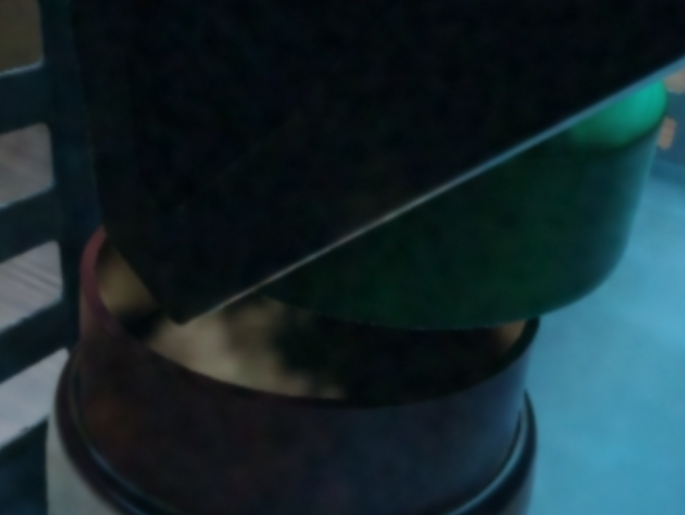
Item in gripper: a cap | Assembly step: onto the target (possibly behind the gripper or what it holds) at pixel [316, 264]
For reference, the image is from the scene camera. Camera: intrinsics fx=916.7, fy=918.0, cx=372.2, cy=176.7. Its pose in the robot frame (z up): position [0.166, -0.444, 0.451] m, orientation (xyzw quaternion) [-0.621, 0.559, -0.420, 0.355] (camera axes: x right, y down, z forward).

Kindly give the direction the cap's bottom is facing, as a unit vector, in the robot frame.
[0.10, 0.02, -0.99]

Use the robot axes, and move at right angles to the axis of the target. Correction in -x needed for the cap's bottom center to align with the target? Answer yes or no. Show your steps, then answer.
Move right ≈ -7.1 mm, along [-0.01, -1.00, 0.00]
Move away from the camera ≈ -10.2 mm, along [1.00, -0.01, 0.00]
x: -7.1 × -0.01 + -10.2 × 1.0 = -10.1 mm
So: Yes

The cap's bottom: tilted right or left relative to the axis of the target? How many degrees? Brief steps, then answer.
Bottom at (382, 171)
10 mm back along its center line: (393, 105)
If it were straight, that would be at (392, 102)
The difference has a component of 1.5 px right
At about 7.57 px/mm, that's 1.5 / 7.57 = 0.2 mm
Its tail end leans asin(0.2 / 10) = 1° that way, so its bottom points left
So: Left, 1 deg

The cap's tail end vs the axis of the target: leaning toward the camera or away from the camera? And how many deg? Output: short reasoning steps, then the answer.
If it were straight, the cap would be seen about 67° from end-on
It's seen about 62° from end-on
Its tail end leans 67 - 62 = 5° toward the camera, so its bottom points away from the camera
So: Toward, 5 deg

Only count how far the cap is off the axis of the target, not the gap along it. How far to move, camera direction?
10.2 mm toward the camera.

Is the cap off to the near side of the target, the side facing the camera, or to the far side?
far

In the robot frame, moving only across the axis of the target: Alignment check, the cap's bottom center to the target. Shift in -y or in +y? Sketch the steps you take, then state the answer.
Move right ≈ -7.1 mm, along [-0.01, -1.00, 0.00]
Move away from the camera ≈ -10.2 mm, along [1.00, -0.01, 0.00]
y: -7.1 × -1.0 + -10.2 × -0.01 = 7.2 mm
So: +y

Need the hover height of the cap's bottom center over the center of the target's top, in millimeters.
10.0 mm

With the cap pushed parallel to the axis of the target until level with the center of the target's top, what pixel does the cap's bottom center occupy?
(373, 236)
